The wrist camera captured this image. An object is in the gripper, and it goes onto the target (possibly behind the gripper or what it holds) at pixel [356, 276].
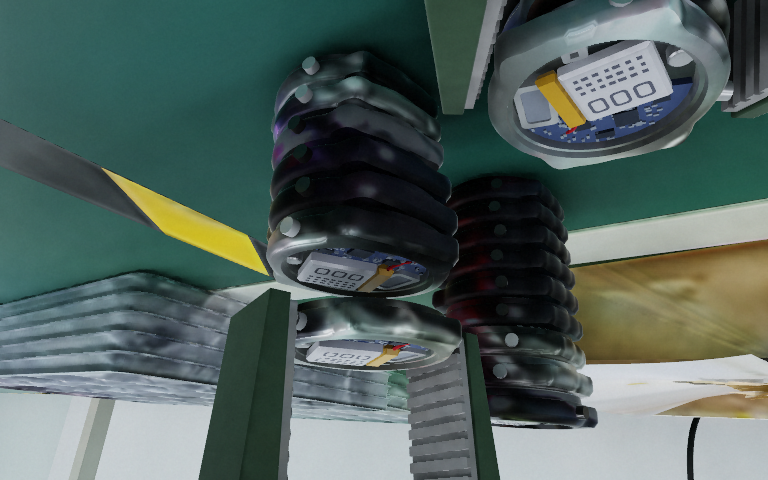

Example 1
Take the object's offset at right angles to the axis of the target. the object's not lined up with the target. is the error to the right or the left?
to the right
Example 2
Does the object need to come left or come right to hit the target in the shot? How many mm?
Left, 4 mm
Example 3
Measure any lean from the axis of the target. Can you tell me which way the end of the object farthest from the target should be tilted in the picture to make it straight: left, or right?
Left
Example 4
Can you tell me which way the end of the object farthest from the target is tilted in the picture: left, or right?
Right
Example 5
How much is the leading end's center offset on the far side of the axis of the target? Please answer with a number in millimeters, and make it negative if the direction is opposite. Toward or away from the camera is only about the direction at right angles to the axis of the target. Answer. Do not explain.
+11
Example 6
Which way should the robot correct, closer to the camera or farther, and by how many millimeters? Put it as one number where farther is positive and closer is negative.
-11 mm
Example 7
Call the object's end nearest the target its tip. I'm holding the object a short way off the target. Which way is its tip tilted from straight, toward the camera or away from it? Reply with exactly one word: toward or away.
away
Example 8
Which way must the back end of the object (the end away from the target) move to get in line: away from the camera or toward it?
Away from the camera
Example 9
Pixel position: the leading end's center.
(366, 320)
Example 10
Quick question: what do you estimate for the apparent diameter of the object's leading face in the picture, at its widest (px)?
165
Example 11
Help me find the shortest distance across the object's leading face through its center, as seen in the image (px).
45
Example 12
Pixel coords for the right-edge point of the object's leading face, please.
(447, 323)
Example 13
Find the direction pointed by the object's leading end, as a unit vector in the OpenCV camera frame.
[0.02, -0.91, 0.42]
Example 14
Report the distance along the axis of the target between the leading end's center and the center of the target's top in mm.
8 mm
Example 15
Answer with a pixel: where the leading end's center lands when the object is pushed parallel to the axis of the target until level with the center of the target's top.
(368, 290)
